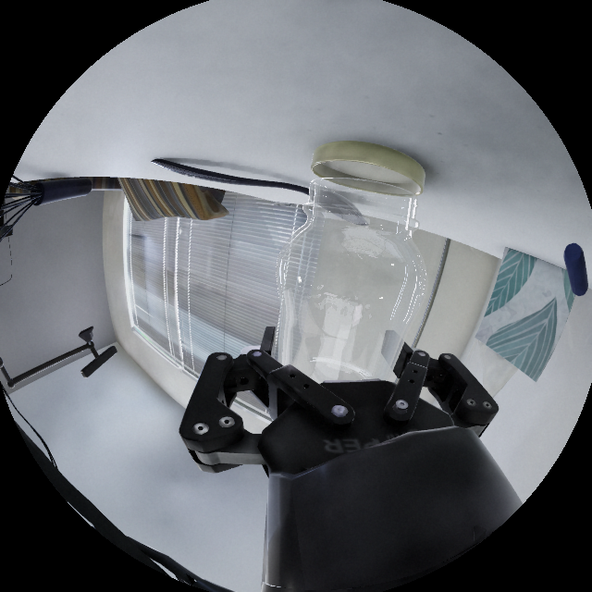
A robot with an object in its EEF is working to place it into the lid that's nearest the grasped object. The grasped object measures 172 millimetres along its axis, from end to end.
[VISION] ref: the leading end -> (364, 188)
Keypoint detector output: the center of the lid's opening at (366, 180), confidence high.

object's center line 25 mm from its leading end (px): (359, 232)
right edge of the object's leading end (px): (416, 197)
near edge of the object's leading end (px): (365, 178)
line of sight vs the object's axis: 82.2°
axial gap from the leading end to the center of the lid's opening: 7 mm
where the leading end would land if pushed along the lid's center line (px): (366, 177)
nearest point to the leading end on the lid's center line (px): (365, 190)
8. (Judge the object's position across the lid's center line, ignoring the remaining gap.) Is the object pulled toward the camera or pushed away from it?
pulled
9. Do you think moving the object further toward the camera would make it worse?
Yes
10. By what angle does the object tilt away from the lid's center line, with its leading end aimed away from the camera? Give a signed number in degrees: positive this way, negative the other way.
-4.4
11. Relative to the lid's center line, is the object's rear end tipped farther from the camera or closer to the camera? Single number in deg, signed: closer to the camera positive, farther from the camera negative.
-4.4
